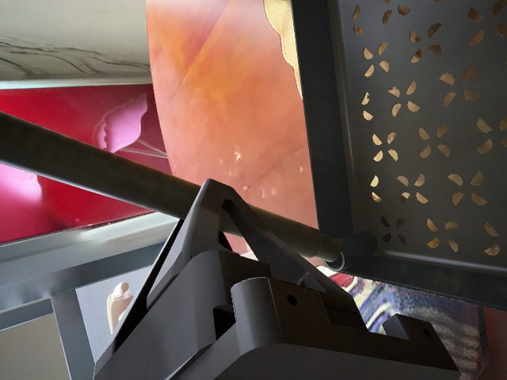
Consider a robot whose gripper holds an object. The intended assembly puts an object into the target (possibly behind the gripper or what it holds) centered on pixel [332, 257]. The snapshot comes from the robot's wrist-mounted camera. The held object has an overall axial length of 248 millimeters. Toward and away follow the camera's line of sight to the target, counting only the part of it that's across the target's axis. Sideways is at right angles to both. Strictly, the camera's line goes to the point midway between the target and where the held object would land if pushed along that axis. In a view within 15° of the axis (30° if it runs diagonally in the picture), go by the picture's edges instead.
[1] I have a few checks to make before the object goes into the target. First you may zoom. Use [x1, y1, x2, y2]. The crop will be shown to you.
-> [290, 220, 390, 320]
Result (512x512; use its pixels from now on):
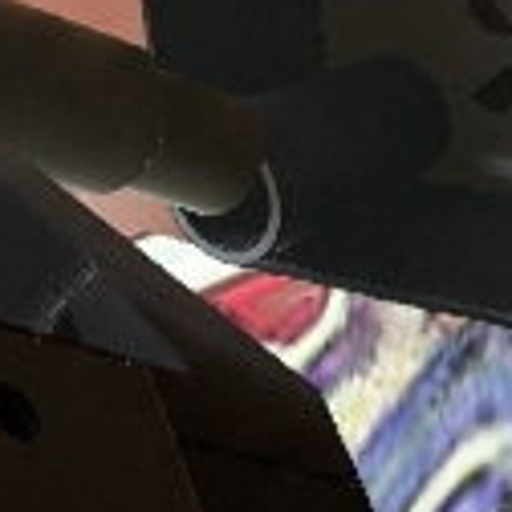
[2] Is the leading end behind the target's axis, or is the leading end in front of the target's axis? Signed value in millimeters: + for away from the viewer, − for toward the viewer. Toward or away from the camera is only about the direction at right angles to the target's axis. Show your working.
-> Leading end at (221, 155), target at (219, 190)
Gap along the axis ≈ 3.6 mm
Pushed straight in, it lands at (241, 147)
Its miss has a component of 38.3 px toward the viewer
Scale that way ≈ 6.28 px/mm
Offset = 38.3 / 6.28 = 6.1 mm
Final answer: -6.1
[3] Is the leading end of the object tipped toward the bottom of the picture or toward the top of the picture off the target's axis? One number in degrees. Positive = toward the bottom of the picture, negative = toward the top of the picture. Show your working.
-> Leading end at (221, 155)
30 mm back along its center line: (22, 88)
If it were straight, that would be at (28, 235)
The difference has a component of 136.8 px toward the top of the picture
At about 9.9 px/mm, that's 136.8 / 9.9 = 13.8 mm
Its rear end leans asin(13.8 / 30) = 27° that way, so its leading end points toward the bottom of the picture
Final answer: 27
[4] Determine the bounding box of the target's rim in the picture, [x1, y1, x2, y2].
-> [173, 131, 268, 250]
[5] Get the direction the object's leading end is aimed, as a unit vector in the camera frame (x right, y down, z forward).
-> [0.80, 0.32, 0.51]
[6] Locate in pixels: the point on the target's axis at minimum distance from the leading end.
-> (199, 199)
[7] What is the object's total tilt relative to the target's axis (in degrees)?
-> 29°
